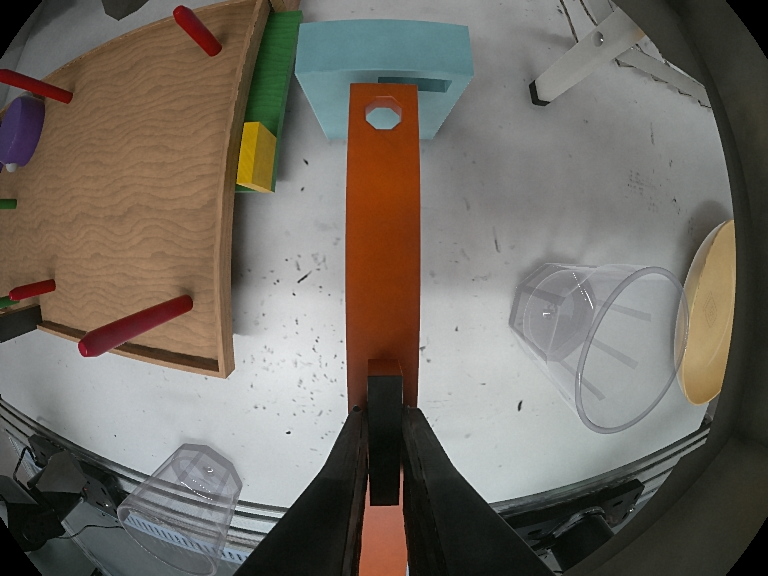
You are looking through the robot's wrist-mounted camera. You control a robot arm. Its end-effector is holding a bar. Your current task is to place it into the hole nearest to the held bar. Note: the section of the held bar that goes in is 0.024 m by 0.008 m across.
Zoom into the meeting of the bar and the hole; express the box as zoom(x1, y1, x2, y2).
zoom(250, 0, 620, 370)
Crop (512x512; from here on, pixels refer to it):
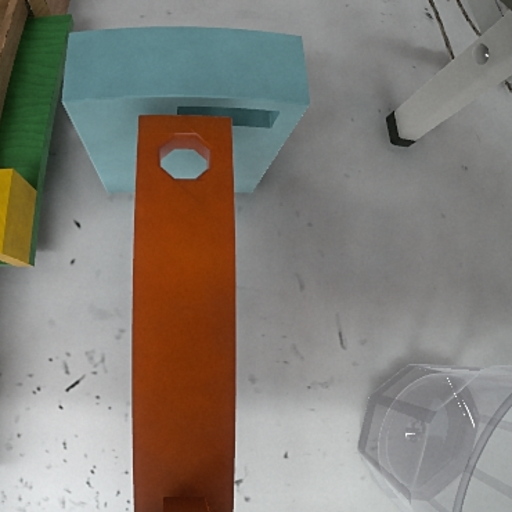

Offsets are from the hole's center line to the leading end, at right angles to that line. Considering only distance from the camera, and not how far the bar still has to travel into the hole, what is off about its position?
It is too close to the camera

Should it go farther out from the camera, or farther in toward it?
Farther out from the camera, 3 mm.

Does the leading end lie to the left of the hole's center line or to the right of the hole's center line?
left

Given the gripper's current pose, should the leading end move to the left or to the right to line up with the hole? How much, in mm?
11 mm right

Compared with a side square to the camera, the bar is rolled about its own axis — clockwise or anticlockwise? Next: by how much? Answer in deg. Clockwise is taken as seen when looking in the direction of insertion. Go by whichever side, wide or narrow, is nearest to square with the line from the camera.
2° clockwise

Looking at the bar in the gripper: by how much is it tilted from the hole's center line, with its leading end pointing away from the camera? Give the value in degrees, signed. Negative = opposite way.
6

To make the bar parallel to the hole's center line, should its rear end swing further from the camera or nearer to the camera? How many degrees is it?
6° further
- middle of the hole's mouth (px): [227, 116]
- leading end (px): [184, 122]
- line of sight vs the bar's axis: 57°
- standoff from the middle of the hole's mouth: 3 mm
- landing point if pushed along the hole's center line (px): [184, 111]
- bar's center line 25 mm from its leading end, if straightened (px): [185, 207]
